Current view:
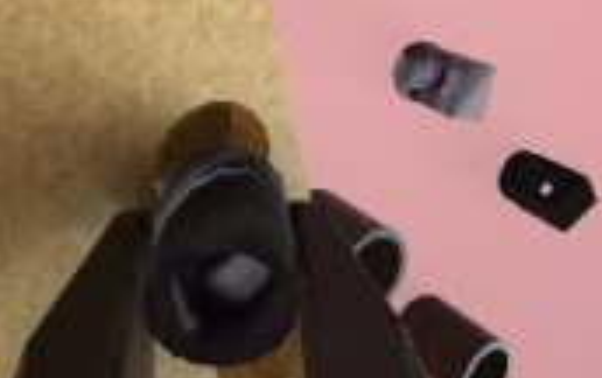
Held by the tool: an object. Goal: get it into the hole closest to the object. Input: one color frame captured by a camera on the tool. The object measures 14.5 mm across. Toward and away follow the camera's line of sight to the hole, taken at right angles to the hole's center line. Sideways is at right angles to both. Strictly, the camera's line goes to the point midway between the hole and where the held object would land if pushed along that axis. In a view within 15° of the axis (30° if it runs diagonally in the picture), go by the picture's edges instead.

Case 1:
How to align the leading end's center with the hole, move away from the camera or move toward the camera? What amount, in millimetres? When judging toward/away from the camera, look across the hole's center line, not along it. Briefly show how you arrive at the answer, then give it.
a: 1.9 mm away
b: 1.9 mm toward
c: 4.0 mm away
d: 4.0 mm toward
Leading end at (224, 187), hole at (214, 161)
Gap along the axis ≈ 2.7 mm
Pushed straight in, it lands at (215, 179)
Its miss has a component of 13.0 px away from the camera
Scale that way ≈ 6.92 px/mm
Offset = 13.0 / 6.92 = 1.9 mm
=> b
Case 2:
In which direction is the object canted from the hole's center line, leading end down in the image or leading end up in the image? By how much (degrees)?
23 deg up
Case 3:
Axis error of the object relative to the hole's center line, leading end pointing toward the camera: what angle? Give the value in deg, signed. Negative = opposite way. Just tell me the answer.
-10
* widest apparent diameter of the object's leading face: 112 px
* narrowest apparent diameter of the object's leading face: 95 px
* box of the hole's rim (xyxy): [153, 101, 270, 220]
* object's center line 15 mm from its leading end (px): (222, 270)
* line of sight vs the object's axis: 33 deg
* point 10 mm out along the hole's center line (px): (249, 194)
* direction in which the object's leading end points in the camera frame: [-0.05, -0.33, 0.94]
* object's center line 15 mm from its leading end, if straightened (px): (283, 245)
